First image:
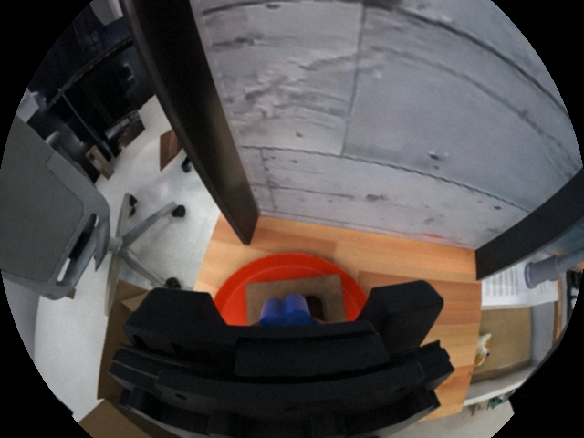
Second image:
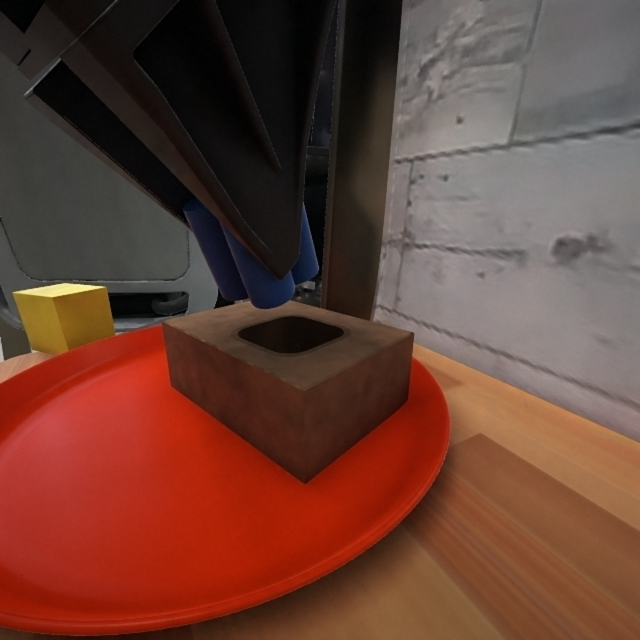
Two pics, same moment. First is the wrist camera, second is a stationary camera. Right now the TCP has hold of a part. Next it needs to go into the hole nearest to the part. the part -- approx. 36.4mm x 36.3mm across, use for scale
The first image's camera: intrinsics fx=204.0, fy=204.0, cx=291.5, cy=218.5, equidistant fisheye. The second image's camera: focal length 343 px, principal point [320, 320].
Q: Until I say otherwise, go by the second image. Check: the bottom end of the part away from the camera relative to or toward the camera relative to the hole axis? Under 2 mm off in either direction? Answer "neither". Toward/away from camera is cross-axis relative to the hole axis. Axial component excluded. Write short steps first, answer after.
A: Leading end at [270, 281], hole at [291, 332]
Gap along the axis ≈ 19.5 mm
Pushed straight in, it lands at [272, 323]
Its miss has a component of 9.5 px away from the camera
Scale that way ≈ 0.75 px/mm
Offset = 9.5 / 0.75 = 12.7 mm
=> Away
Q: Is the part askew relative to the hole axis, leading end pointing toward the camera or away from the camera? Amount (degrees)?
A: 18° away
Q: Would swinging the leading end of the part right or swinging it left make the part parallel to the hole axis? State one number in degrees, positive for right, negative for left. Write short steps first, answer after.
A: Leading end at [270, 281]
10 mm back along its center line: [263, 261]
If it were straight, that would be at [269, 258]
The difference has a component of 5.7 px left
At about 2.38 px/mm, that's 5.7 / 2.38 = 2.4 mm
Its rear end leans asin(2.4 / 10) = 14° that way, so its leading end points right
=> -14
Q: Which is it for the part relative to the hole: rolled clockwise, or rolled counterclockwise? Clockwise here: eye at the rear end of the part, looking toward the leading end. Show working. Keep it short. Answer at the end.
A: Across its leading end, its midline runs from [242, 304] to [294, 260]
Matched to the hole, that would run from [239, 303] to [298, 261]
So it's rolled about 7° counterclockwise
=> Counterclockwise
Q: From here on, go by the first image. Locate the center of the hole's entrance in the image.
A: [305, 315]
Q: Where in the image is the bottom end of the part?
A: [286, 315]
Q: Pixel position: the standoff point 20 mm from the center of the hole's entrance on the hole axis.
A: [304, 315]
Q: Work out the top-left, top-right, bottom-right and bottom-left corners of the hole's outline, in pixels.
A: [283, 298], [322, 294], [326, 332], [286, 336]
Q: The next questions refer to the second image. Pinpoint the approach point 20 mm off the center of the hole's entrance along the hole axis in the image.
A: [290, 285]
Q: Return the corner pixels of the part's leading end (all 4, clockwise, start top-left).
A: [213, 296], [266, 256], [326, 265], [276, 313]
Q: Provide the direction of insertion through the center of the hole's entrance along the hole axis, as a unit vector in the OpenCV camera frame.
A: [-0.01, 0.95, 0.31]
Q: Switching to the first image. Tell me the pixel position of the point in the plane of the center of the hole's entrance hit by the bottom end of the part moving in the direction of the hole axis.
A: [288, 314]
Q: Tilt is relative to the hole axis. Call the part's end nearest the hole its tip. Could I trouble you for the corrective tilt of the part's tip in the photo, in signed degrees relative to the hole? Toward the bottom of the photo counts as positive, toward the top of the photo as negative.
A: +22°
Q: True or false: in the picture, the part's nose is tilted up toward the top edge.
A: True
